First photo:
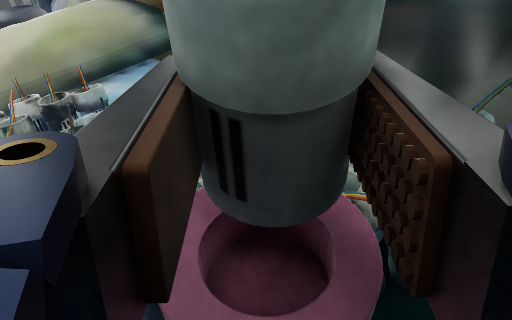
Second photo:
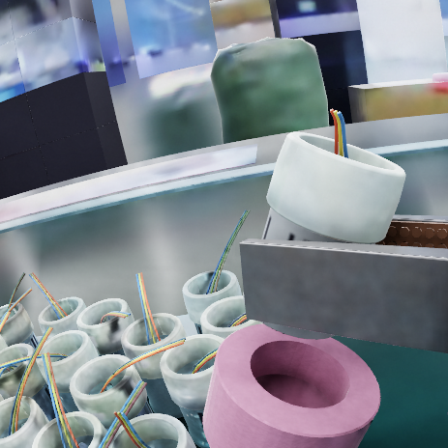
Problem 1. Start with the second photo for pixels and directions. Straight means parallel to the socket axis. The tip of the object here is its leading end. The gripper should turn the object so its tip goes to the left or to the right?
So the tip goes to the right.

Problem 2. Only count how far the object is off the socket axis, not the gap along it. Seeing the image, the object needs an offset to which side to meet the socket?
The right

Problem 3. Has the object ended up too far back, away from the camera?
Yes

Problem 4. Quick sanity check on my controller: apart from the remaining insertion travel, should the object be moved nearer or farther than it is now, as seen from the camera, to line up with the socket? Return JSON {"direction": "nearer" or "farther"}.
{"direction": "nearer"}

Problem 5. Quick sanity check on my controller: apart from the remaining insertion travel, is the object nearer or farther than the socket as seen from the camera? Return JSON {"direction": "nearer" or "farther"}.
{"direction": "farther"}
